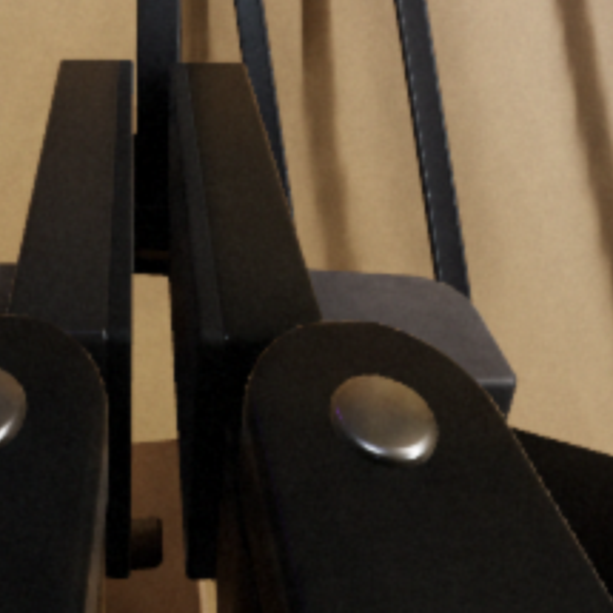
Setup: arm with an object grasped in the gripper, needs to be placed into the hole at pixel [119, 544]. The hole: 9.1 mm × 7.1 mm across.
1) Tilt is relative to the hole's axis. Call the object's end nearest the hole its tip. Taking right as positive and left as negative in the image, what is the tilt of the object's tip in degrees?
-6°
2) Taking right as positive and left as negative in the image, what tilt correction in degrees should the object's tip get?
6°
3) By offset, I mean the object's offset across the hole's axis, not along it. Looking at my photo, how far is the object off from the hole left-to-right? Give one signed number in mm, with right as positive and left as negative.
+7.2 mm
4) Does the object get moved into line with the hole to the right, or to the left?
left
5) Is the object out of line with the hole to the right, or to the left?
right
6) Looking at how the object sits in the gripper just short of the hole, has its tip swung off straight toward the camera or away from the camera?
Its tip has swung 8° toward the camera.
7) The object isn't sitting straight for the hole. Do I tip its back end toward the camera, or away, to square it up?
Toward
